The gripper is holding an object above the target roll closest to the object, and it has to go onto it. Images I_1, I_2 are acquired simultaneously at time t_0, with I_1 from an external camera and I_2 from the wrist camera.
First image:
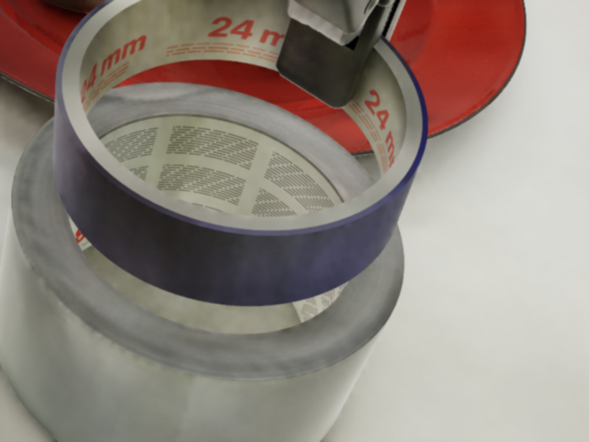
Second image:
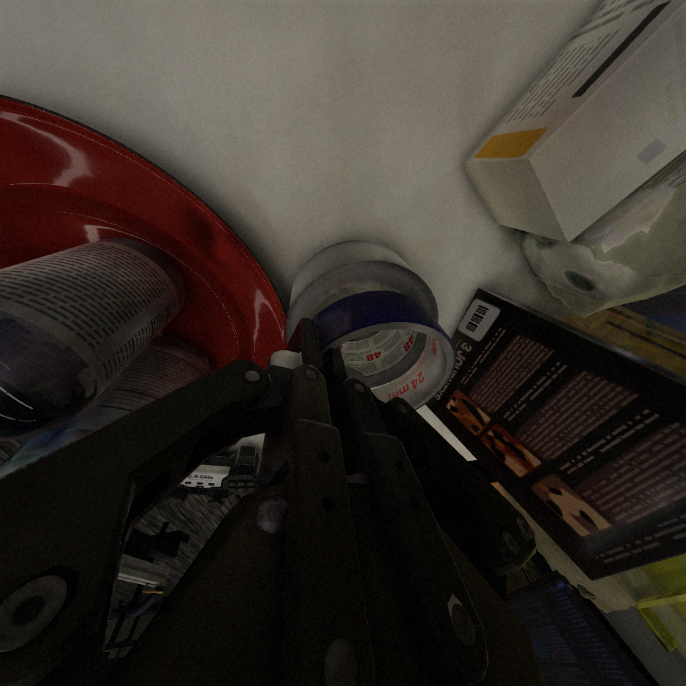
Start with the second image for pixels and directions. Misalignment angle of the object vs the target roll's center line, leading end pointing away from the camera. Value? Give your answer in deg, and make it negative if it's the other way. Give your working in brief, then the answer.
If it were straight, the object would be seen about 40° from end-on
It's seen about 47° from end-on
Its tail end leans 47 - 40 = 7° further from the camera, so its leading end points nearer to the camera
Answer: -7
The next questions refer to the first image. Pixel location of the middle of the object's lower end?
[231, 164]
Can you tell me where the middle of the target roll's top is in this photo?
[216, 214]
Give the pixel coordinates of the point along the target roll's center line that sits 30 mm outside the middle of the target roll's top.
[245, 129]
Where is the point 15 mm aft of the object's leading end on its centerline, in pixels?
[240, 121]
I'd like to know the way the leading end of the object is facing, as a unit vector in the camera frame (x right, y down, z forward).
[-0.18, 0.65, 0.74]
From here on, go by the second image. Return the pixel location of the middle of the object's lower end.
[366, 353]
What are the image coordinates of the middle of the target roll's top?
[363, 337]
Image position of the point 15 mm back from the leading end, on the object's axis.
[373, 371]
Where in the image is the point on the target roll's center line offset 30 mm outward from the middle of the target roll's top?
[372, 366]
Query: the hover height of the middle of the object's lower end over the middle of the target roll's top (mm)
17.2
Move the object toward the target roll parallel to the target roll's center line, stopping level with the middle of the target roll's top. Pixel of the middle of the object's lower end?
[362, 337]
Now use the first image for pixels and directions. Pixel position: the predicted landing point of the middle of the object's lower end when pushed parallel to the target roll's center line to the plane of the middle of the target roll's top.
[215, 211]
